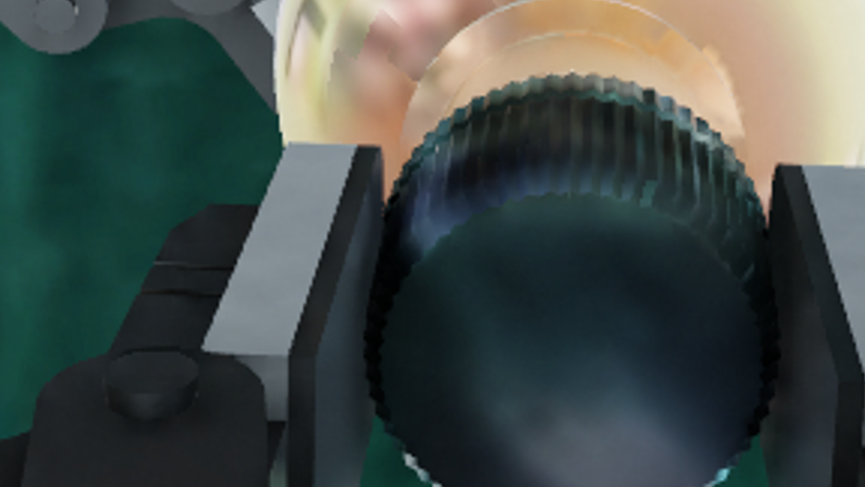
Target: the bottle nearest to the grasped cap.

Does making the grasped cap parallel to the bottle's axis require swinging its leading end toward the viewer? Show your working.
Leading end at (574, 253)
10 mm back along its center line: (572, 317)
If it were straight, that would be at (572, 296)
The difference has a component of 22.3 px away from the viewer
At about 13.44 px/mm, that's 22.3 / 13.44 = 1.7 mm
Its tail end leans asin(1.7 / 10) = 10° that way, so its leading end points toward the viewer
So: No
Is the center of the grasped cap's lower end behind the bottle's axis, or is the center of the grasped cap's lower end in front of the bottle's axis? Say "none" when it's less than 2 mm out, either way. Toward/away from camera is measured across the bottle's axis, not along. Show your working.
Leading end at (574, 253), bottle at (571, 222)
Gap along the axis ≈ 7.4 mm
Pushed straight on, it lands at (575, 225)
Its miss has a component of 3.2 px away from the viewer
Scale that way ≈ 12.14 px/mm
Offset = 3.2 / 12.14 = 0.3 mm
So: none
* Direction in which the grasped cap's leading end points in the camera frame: [0.01, -0.28, 0.96]
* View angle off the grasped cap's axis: 27°
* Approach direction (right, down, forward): [0.01, -0.12, 0.99]
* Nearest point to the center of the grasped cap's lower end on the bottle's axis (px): (570, 250)
